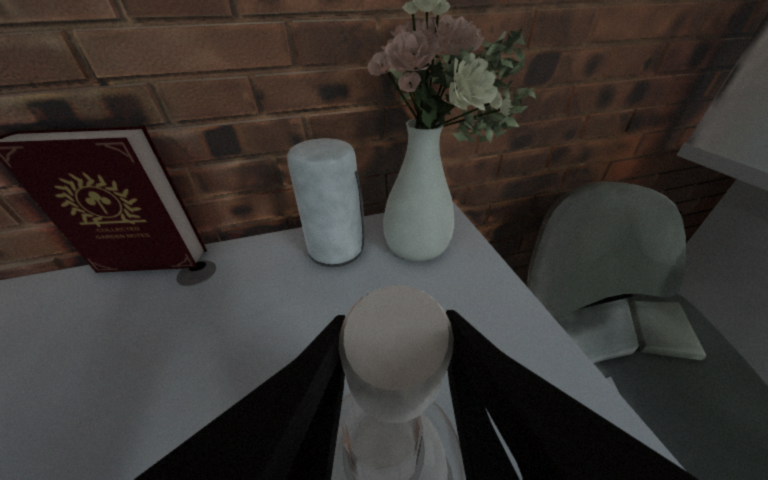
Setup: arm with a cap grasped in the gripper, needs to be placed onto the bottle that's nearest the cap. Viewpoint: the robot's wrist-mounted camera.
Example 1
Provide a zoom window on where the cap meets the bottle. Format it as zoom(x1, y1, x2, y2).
zoom(300, 210, 570, 480)
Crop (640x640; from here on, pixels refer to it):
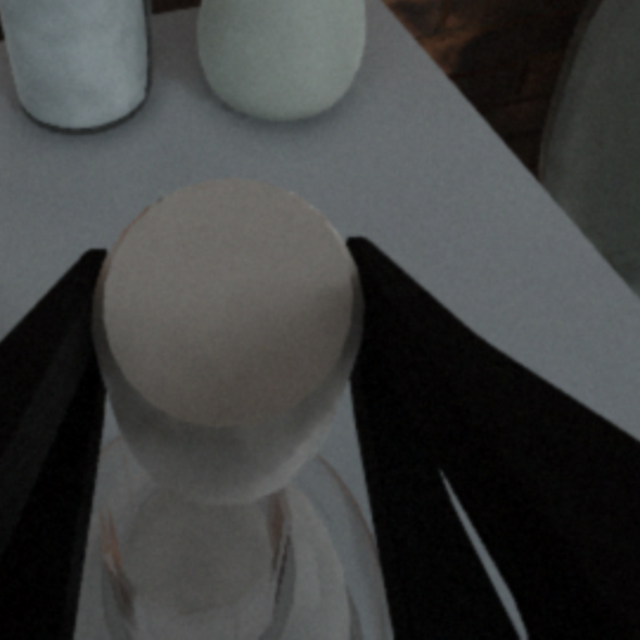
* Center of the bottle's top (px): (195, 509)
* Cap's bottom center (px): (225, 370)
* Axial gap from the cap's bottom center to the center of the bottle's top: 24.0 mm
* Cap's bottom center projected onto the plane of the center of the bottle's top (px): (225, 439)
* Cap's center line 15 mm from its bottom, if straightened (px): (226, 317)
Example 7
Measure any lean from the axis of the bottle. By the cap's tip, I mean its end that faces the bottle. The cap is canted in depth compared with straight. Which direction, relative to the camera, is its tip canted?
Away from the camera
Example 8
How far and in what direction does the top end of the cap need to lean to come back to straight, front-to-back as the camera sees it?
10° away from the camera
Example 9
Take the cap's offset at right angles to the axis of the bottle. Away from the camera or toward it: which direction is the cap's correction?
Toward the camera.
